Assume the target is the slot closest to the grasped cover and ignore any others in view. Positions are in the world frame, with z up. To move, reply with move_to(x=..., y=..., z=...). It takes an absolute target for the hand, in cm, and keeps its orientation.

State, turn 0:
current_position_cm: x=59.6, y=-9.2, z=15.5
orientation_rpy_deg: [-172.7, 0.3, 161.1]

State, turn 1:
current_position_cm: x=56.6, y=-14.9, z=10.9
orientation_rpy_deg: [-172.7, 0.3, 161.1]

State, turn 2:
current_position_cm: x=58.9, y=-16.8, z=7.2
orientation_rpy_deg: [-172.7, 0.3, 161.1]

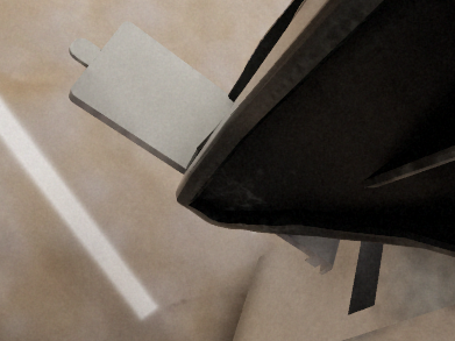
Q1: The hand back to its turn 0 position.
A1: move_to(x=59.6, y=-9.2, z=15.5)
